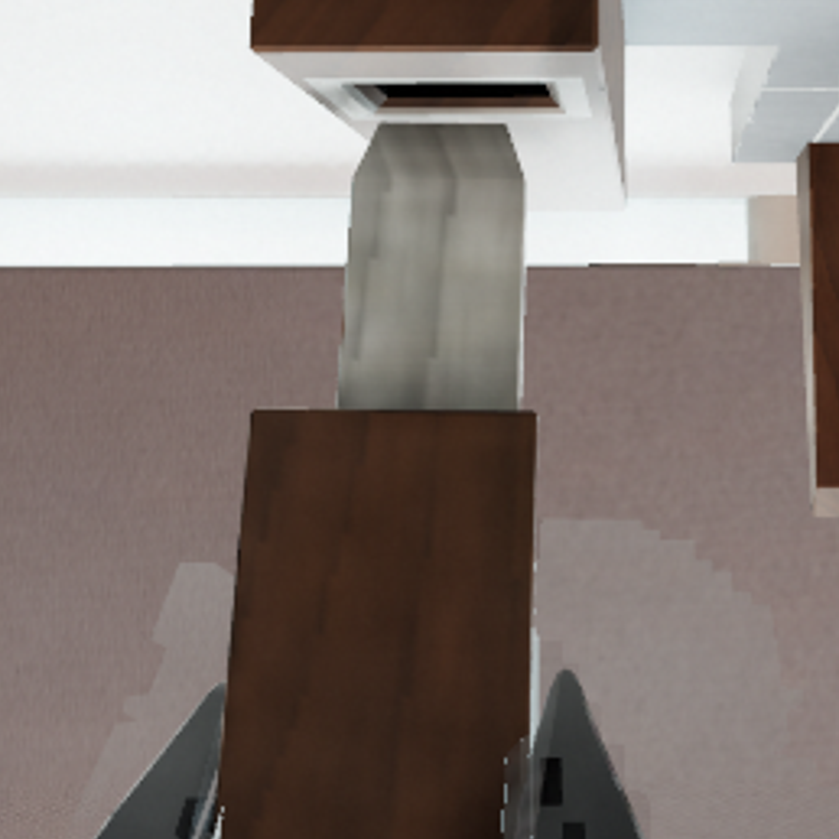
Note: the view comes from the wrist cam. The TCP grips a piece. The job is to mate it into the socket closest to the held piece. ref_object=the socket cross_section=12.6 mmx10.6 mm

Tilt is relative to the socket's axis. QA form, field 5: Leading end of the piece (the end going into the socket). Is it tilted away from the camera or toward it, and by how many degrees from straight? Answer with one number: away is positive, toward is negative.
5°

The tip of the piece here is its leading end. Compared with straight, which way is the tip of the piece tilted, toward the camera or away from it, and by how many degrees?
Away from the camera, 5°

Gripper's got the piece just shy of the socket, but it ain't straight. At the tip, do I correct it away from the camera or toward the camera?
Toward

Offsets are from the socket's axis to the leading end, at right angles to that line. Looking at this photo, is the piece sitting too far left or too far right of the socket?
It's sitting too far left.

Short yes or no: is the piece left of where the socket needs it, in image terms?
Yes

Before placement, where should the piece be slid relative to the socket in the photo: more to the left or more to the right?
It should be slid more to the right.
